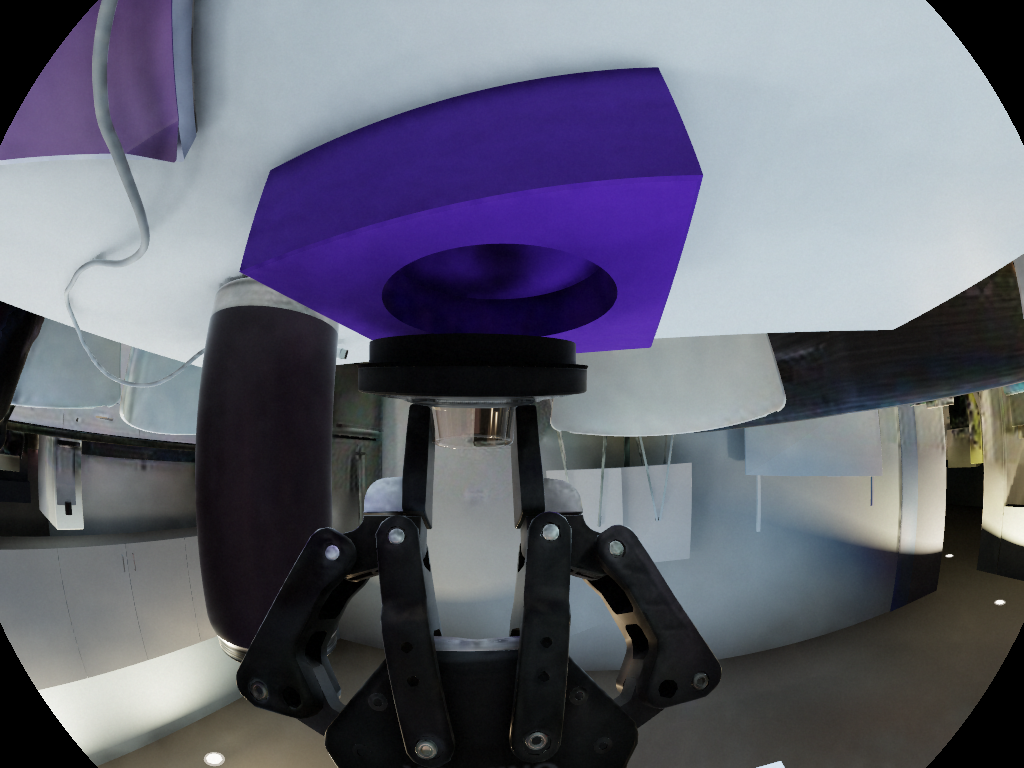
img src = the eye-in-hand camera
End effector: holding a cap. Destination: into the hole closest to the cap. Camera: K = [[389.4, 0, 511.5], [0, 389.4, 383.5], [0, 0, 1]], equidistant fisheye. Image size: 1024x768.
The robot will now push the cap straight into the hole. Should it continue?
No. Tilt the cap's rear end 12 deg towards the camera, pivoting on its leading end. Move the cap 9 mm right. Then guide it straight in.
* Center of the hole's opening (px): (499, 304)
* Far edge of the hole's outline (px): (496, 340)
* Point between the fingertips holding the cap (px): (471, 415)
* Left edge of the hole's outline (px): (385, 307)
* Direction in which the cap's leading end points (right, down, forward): [0.01, -1.00, -0.02]
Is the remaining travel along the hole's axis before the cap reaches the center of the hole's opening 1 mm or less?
No
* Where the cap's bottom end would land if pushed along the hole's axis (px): (472, 304)
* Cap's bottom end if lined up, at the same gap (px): (500, 344)
